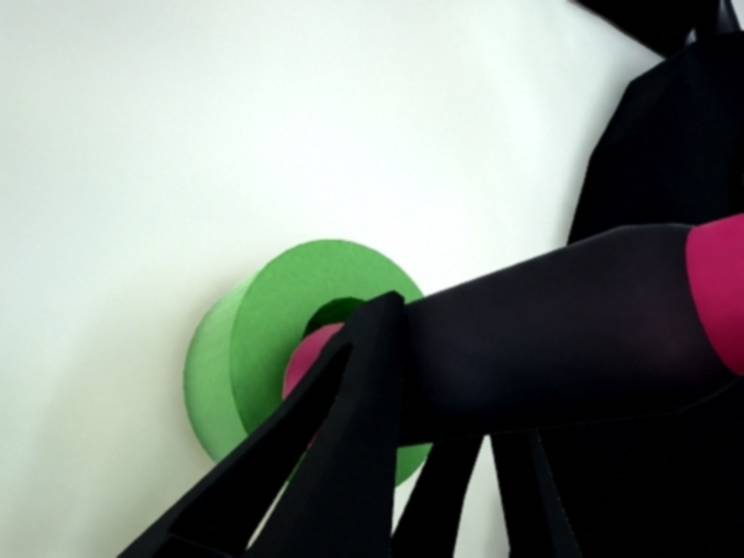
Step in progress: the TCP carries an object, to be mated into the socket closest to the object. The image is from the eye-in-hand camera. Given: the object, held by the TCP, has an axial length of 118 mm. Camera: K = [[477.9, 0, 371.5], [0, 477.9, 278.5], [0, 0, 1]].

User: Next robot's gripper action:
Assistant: Move the object 8.5 mm toward the top of the picture and 10.6 mm to the far side. Then guide it straight in.
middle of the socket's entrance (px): (356, 360)
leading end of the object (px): (340, 391)
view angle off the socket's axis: 35°
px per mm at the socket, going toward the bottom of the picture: 3.1
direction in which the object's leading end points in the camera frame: [-0.58, 0.27, 0.77]
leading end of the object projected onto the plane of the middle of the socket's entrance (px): (334, 392)
